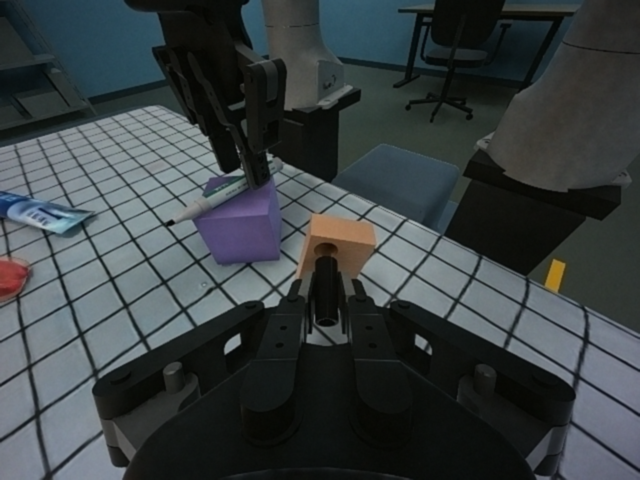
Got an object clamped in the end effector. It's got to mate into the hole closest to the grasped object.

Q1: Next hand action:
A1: Shift the object 6.0 mm nearer to the camera. Then push it straight in.
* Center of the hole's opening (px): [325, 250]
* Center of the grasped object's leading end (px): [326, 262]
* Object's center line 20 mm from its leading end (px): [326, 288]
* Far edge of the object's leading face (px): [326, 268]
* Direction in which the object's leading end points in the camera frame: [0.01, -0.75, 0.66]
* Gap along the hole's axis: 5.2 mm
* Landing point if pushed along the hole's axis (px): [326, 256]
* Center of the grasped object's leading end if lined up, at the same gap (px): [326, 256]
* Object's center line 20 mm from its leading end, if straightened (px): [326, 288]
